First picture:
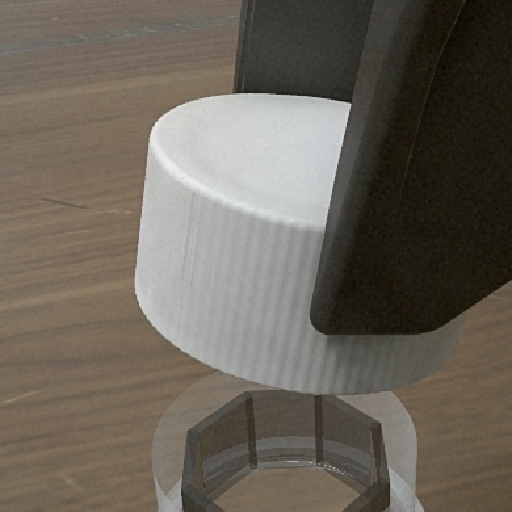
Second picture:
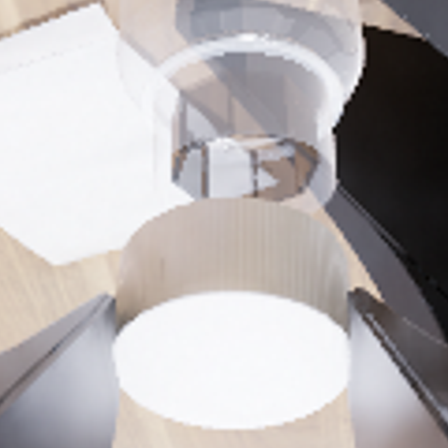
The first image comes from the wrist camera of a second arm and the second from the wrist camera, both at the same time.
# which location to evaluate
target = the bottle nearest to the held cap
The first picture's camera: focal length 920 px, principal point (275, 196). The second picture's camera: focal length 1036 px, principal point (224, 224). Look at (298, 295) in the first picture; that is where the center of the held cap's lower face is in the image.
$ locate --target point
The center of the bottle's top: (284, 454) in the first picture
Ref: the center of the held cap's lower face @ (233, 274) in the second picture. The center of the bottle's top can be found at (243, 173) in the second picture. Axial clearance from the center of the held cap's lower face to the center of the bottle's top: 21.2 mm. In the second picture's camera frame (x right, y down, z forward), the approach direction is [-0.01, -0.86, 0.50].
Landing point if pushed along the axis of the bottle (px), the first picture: (303, 438)
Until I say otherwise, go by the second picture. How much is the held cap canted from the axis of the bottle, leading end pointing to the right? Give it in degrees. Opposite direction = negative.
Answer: 1
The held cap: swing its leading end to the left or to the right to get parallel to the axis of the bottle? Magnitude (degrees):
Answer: Left, 1 degree
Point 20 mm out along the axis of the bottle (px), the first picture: (278, 319)
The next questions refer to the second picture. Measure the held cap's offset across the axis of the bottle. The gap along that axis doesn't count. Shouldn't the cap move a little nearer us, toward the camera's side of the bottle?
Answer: No
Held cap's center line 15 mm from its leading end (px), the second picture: (232, 351)
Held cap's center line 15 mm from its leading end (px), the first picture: (320, 175)
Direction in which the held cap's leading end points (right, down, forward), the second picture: [0.01, -0.75, 0.66]
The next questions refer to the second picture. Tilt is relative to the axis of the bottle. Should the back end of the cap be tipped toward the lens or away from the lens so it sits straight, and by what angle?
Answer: Away from the lens, 11°
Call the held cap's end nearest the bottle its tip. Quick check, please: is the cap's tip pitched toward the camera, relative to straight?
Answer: No
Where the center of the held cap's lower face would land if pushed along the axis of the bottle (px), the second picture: (231, 164)
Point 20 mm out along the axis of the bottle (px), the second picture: (246, 275)
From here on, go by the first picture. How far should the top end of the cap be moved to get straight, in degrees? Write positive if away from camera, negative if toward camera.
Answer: -3°
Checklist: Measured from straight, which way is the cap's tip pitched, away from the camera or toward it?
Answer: The tip is pitched 3° toward the camera.
